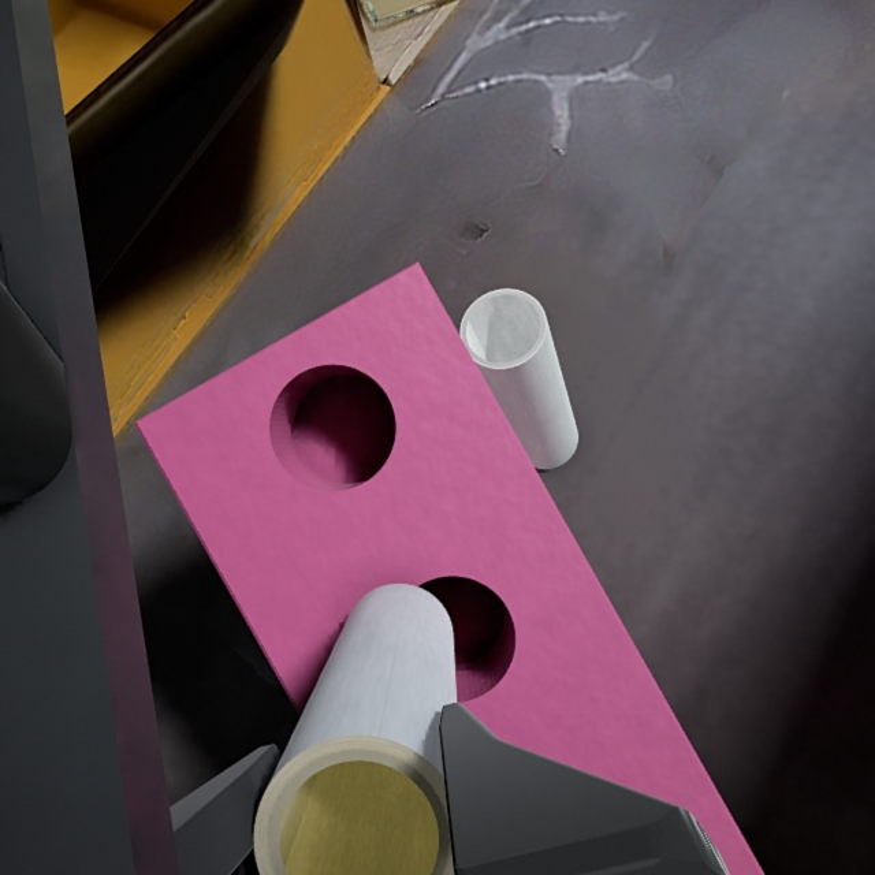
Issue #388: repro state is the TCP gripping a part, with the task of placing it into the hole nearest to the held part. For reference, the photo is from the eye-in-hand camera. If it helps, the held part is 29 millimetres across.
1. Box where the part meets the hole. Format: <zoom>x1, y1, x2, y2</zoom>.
<zoom>200, 435, 640, 875</zoom>
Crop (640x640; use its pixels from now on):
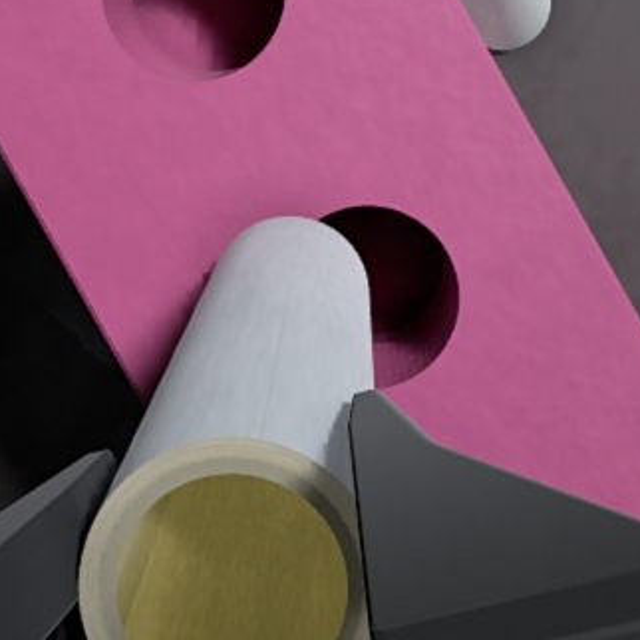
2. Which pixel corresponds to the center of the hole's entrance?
(367, 297)
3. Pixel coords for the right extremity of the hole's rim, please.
(459, 297)
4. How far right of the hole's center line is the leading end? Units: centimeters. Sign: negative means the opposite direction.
-1.4
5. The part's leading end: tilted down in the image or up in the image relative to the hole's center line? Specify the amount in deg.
up, 1°
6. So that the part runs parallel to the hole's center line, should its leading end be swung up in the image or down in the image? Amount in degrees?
down, 1°
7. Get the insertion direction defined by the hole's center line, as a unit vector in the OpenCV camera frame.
[0.00, 0.00, 1.00]
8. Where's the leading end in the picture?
(289, 294)
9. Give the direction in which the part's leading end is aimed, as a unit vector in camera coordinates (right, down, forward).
[0.00, -0.02, 1.00]
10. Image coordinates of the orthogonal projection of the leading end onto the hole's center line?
(367, 299)
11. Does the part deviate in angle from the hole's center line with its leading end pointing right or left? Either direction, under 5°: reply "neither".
neither
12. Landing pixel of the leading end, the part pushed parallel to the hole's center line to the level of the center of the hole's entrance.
(290, 293)
